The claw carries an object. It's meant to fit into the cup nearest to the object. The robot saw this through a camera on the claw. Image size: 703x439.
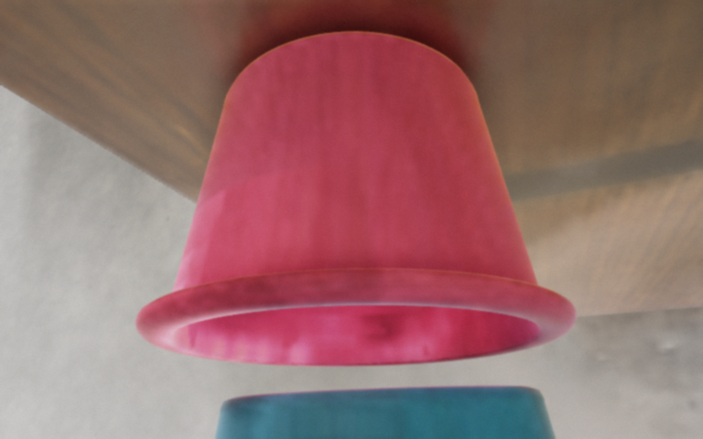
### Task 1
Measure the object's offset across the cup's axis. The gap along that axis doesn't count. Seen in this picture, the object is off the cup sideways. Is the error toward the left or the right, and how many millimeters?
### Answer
Toward the right, 3.9 mm
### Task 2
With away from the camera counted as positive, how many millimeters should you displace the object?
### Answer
-9.5 mm
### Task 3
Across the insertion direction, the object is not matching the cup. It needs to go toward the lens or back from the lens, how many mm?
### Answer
Toward the lens, 9.5 mm.
